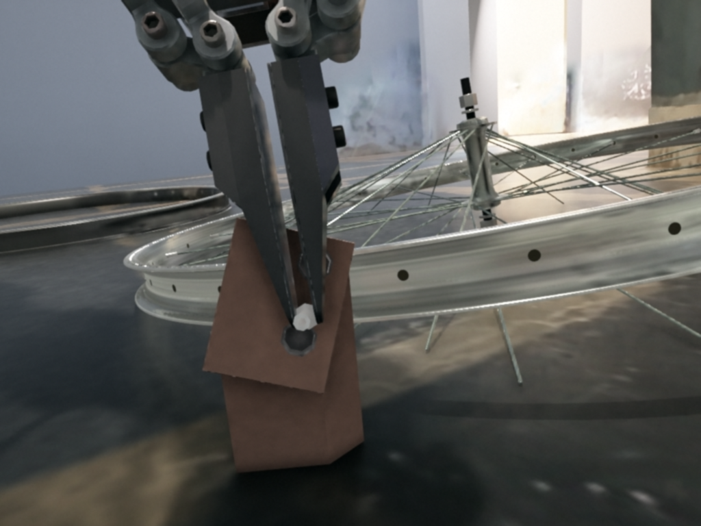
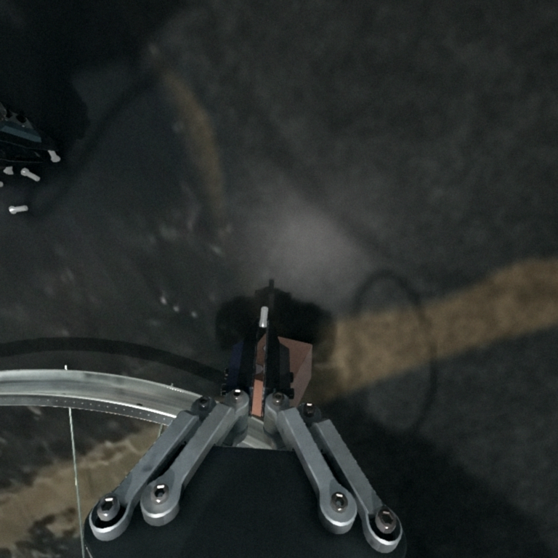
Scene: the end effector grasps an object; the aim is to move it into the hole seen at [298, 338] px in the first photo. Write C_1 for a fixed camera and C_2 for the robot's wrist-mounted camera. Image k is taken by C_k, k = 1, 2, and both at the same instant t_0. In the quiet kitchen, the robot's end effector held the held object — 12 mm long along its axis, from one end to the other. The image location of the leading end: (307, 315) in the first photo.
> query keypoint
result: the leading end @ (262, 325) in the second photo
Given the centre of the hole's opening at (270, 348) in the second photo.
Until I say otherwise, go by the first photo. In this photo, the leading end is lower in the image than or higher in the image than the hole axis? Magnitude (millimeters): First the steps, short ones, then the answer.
Leading end at (307, 315), hole at (298, 338)
Gap along the axis ≈ 22.0 mm
Pushed straight in, it lands at (306, 311)
Its miss has a component of 27.1 px toward the top of the picture
Scale that way ≈ 3.59 px/mm
Offset = 27.1 / 3.59 = 7.5 mm
Final answer: Higher, 7.5 mm
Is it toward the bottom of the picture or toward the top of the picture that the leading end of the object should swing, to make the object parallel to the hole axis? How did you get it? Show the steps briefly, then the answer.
Leading end at (307, 315)
10 mm back along its center line: (302, 320)
If it were straight, that would be at (308, 318)
The difference has a component of 2.7 px toward the bottom of the picture
At about 4.57 px/mm, that's 2.7 / 4.57 = 0.6 mm
Its back end leans asin(0.6 / 10) = 3° that way, so its leading end points toward the top of the picture
Final answer: Down
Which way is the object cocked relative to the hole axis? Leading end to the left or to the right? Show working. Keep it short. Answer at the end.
Leading end at (307, 315)
10 mm back along its center line: (302, 320)
If it were straight, that would be at (308, 318)
The difference has a component of 5.2 px to the left
At about 4.57 px/mm, that's 5.2 / 4.57 = 1.1 mm
Its back end leans asin(1.1 / 10) = 6° that way, so its leading end points to the right
Final answer: Right
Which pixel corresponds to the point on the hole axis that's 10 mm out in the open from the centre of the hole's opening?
(298, 342)
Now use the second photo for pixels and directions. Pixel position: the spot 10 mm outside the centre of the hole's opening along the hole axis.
(269, 335)
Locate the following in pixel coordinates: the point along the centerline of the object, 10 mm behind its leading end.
(264, 311)
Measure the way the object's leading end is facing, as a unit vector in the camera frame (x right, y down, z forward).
[-0.11, 0.91, 0.40]
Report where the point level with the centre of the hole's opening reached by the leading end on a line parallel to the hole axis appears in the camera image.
(264, 355)
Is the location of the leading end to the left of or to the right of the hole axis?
Left
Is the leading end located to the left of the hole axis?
Yes
